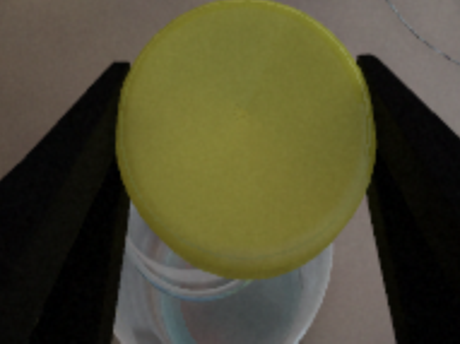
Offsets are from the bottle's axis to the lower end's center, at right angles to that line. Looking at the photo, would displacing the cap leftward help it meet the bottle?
Yes

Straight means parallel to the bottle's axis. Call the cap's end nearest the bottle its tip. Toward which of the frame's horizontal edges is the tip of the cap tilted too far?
Toward the top edge

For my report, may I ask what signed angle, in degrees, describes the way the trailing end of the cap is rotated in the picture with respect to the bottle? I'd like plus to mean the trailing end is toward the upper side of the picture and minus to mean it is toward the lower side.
-3°

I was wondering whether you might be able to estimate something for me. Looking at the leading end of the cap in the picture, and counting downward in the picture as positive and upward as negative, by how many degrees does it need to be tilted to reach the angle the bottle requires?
+3°

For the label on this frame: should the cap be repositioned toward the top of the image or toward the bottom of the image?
Top
